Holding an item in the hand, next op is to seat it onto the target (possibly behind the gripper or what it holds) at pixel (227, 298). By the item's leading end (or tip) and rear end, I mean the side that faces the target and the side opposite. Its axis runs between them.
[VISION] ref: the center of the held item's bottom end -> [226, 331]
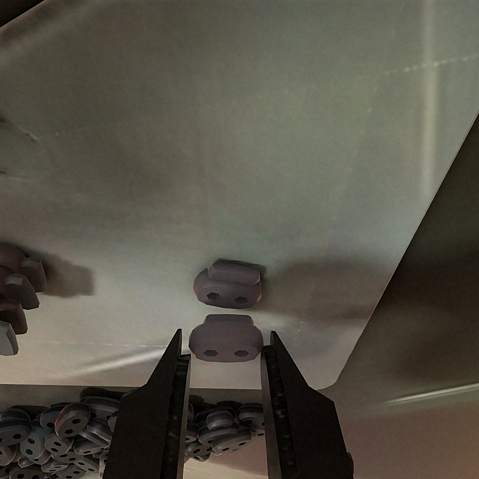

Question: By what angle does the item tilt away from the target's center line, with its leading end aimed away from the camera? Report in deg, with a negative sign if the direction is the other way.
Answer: 1

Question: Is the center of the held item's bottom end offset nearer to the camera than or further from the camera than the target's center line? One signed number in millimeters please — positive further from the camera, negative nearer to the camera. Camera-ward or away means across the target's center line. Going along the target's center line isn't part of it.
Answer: 2

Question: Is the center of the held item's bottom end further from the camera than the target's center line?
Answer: Yes

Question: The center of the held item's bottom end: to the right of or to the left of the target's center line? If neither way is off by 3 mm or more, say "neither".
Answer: neither

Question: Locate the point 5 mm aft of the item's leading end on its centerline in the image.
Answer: [226, 346]

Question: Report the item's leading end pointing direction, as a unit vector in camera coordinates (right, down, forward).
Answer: [-0.01, -0.76, 0.65]

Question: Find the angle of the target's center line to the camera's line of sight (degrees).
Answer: 57°

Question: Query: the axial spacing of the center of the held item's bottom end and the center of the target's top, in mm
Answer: 11 mm

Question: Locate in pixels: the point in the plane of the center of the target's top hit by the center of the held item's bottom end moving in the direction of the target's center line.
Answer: [226, 301]
